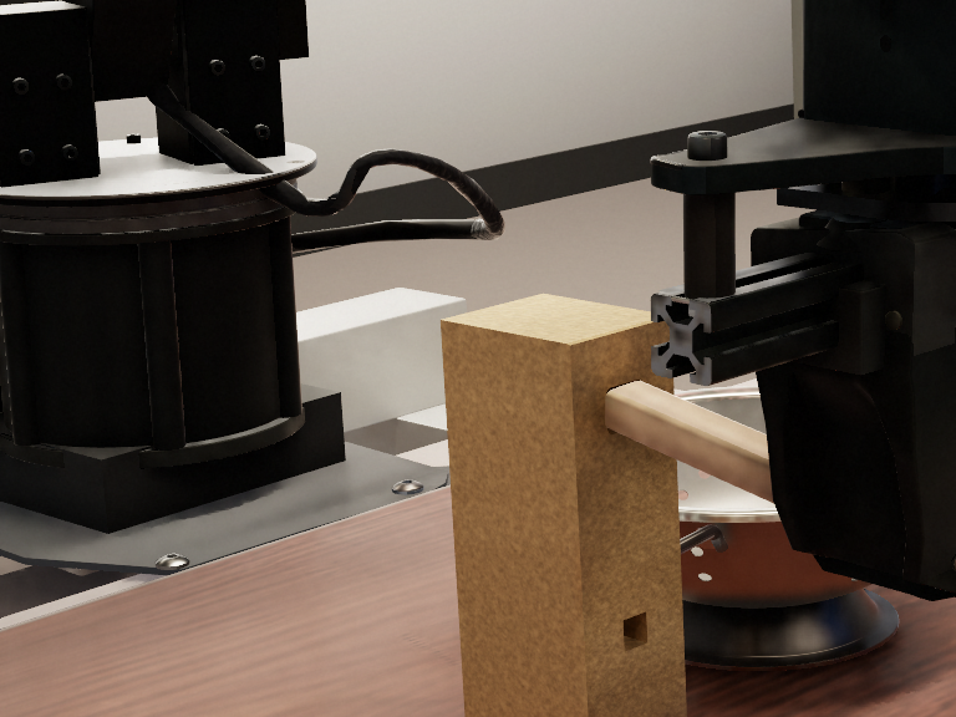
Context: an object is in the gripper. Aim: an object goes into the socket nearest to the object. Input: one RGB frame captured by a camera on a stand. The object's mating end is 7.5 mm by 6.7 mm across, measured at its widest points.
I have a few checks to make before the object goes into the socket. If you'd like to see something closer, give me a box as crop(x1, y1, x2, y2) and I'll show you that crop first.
crop(550, 240, 810, 500)
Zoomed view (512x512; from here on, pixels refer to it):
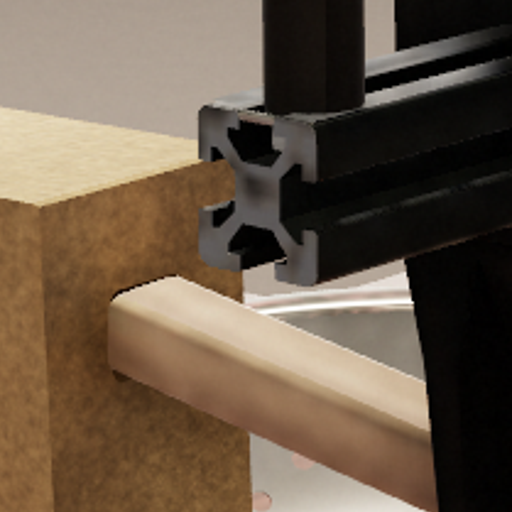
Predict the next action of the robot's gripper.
Tilt the object's back end 9 degrees toward the top of the picture and 3 degrees to the near side, pivoting on its leading end. Turn it 5 degrees clockwise, as seen from its back end. Move the object 2.2 mm to the far side. Then slide it straight in.
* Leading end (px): (137, 319)
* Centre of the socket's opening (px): (148, 327)
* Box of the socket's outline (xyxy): [109, 271, 186, 385]
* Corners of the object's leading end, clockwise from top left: (104, 295), (171, 269), (170, 343), (104, 370)
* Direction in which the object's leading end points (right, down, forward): [-0.67, -0.29, 0.69]
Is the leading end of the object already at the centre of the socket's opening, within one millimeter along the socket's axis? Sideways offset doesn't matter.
Yes
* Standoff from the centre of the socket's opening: 0.8 mm
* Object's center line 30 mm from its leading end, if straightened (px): (423, 379)
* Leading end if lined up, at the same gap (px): (155, 329)
